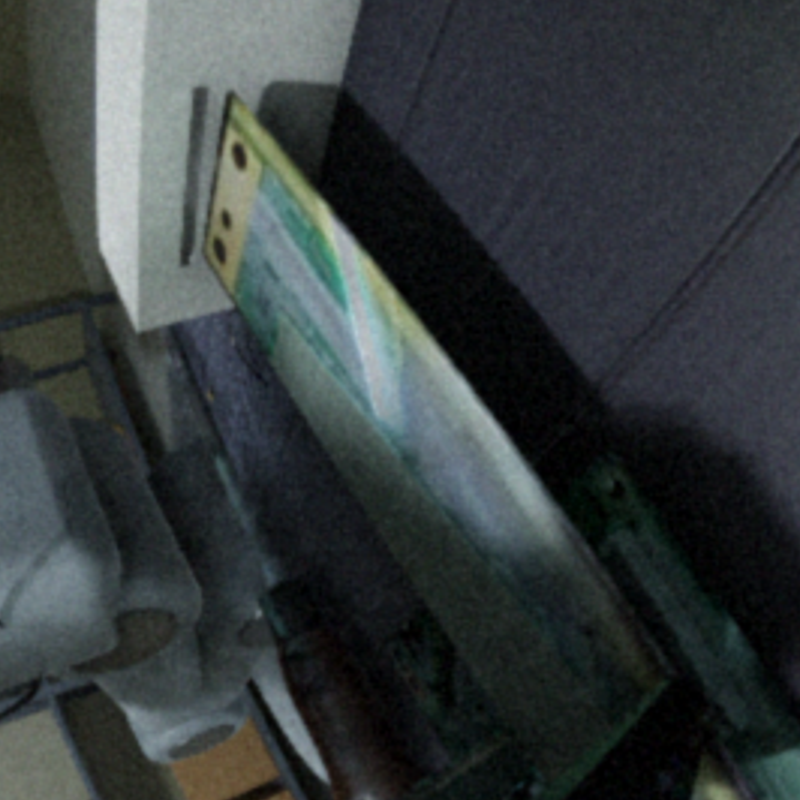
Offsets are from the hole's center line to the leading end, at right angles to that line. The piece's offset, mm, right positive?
4.6 mm
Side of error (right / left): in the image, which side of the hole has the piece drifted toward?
Right
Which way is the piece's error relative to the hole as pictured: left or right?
Right
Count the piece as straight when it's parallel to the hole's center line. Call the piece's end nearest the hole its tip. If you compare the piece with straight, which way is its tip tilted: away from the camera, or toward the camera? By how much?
Toward the camera, 6 degrees
